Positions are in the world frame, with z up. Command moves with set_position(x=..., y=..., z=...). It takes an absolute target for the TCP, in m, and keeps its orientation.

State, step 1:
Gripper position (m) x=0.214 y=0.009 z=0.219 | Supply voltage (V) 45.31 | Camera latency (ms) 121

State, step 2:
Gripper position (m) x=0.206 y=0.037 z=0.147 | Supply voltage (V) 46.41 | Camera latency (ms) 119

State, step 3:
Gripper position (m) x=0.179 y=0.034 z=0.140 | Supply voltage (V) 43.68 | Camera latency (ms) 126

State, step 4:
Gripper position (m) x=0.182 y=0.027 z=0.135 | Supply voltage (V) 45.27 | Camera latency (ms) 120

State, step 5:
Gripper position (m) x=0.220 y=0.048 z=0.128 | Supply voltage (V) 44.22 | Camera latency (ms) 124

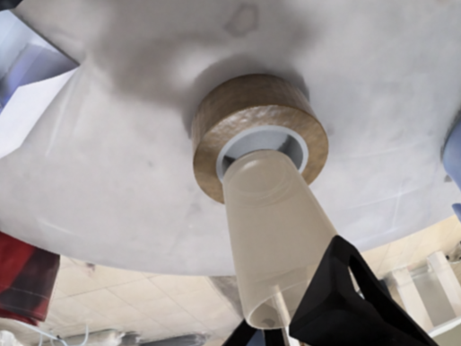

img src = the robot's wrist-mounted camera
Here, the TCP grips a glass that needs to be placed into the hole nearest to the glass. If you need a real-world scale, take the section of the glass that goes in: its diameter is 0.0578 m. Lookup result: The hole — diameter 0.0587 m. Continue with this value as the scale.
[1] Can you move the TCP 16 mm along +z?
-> set_position(x=0.220, y=0.048, z=0.144)
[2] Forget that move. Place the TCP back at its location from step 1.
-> set_position(x=0.214, y=0.009, z=0.219)
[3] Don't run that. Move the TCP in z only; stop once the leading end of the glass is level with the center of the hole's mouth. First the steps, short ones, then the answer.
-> Now at x=0.220 y=0.048 z=0.128
Move by x=0.000 y=0.000 z=-0.002
x: 0.220 + 0.000 = 0.220
y: 0.048 + 0.000 = 0.048
z: 0.128 - 0.002 = 0.126
Answer: set_position(x=0.220, y=0.048, z=0.126)
